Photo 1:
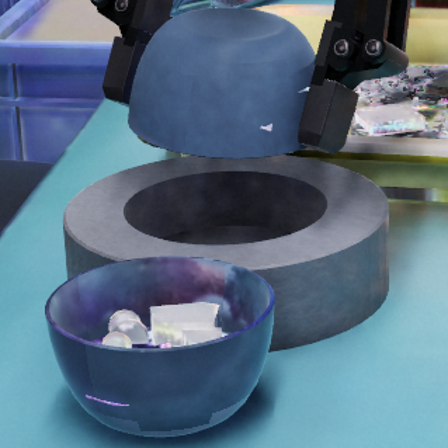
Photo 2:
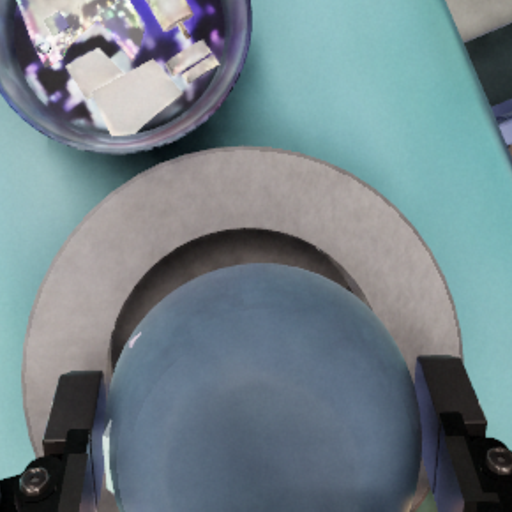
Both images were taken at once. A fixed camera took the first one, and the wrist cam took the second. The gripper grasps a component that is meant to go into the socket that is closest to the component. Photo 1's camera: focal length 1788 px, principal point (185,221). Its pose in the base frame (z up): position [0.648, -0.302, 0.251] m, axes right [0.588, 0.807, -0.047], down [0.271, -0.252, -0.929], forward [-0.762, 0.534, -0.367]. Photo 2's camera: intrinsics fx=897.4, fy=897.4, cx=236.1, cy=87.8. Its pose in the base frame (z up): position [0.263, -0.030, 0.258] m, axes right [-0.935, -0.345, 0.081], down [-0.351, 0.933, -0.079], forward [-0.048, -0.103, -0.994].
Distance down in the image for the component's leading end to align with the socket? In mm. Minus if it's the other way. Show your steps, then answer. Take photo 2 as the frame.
Leading end at (261,419), socket at (247,369)
Gap along the axis ≈ 26.1 mm
Pushed straight in, it lands at (248,386)
Its miss has a component of 17.6 px down in the image
Scale that way ≈ 4.48 px/mm
Offset = 17.6 / 4.48 = 3.9 mm
Final answer: -3.9
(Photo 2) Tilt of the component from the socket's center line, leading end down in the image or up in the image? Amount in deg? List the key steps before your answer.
Leading end at (261,419)
30 mm back along its center line: (267,474)
If it were straight, that would be at (280,471)
The difference has a component of 2.5 px down in the image
At about 6.21 px/mm, that's 2.5 / 6.21 = 0.4 mm
Its tail end leans asin(0.4 / 30) = 1° that way, so its leading end points up in the image
Final answer: up, 1°
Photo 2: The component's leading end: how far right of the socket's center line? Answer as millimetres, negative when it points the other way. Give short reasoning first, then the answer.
Leading end at (261,419), socket at (247,369)
Gap along the axis ≈ 26.1 mm
Pushed straight in, it lands at (248,386)
Its miss has a component of 1.6 px right
Scale that way ≈ 4.36 px/mm
Offset = 1.6 / 4.36 = 0.4 mm
Final answer: +0.4
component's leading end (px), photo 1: (227,123)
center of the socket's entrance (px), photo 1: (225,206)
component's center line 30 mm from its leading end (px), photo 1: (230,30)
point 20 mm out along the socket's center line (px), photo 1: (222,145)
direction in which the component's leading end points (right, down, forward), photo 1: [-0.02, 0.92, 0.40]
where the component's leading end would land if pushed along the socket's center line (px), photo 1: (230,201)
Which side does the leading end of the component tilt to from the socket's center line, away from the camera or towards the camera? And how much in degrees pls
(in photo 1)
away, 2°
